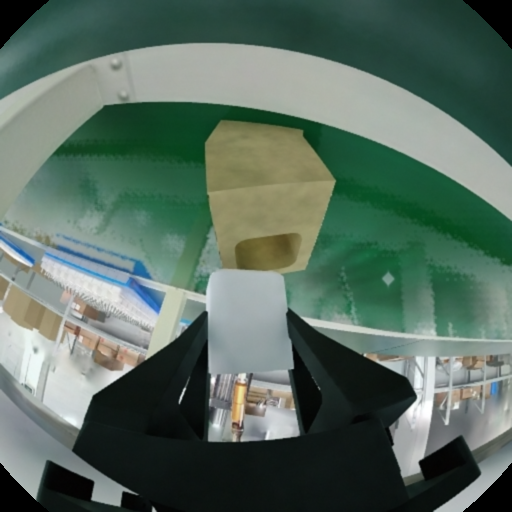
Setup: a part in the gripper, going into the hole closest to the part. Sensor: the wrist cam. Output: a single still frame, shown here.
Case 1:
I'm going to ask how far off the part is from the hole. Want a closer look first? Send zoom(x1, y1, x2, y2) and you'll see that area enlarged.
zoom(130, 210, 380, 460)
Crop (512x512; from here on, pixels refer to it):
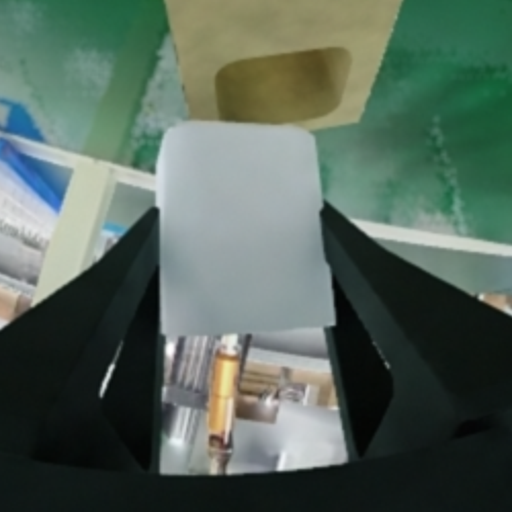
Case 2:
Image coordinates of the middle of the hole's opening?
(283, 92)
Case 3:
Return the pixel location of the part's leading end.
(231, 147)
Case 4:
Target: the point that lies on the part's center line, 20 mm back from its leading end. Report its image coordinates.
(235, 222)
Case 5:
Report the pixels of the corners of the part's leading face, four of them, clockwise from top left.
(169, 115), (320, 124), (276, 170), (156, 166)
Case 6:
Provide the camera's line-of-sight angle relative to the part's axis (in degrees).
69
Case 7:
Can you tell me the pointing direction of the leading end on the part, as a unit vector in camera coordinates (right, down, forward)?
[-0.07, -0.88, 0.47]
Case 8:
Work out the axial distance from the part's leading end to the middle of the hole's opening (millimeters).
16.4
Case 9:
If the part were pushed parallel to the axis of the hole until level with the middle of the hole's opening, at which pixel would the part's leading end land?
(221, 96)
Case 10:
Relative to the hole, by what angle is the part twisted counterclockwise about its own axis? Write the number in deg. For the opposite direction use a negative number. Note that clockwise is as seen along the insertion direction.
-15
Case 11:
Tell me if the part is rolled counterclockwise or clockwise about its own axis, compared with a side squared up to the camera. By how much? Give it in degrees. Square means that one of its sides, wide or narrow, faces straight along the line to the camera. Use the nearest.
14° clockwise
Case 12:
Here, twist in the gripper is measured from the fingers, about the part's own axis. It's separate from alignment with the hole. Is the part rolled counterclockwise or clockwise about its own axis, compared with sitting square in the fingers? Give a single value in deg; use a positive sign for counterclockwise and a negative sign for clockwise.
-15
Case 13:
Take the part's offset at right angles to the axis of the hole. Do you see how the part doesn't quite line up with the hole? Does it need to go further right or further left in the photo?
It needs to go further right.
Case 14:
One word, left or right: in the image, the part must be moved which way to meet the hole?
right
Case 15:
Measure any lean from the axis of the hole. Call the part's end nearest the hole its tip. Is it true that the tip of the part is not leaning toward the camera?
No
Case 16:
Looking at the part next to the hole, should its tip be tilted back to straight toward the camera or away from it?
Its tip should be tilted back away from the camera.
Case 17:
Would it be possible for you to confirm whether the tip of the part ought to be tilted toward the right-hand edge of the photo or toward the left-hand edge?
It ought to be tilted toward the left-hand edge.
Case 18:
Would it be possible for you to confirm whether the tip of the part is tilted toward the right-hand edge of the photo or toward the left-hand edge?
It is tilted toward the right-hand edge.
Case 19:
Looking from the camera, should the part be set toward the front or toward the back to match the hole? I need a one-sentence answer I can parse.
It should be set toward the back.
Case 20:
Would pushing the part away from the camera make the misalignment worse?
No
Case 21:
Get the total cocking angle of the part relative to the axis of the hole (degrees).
9
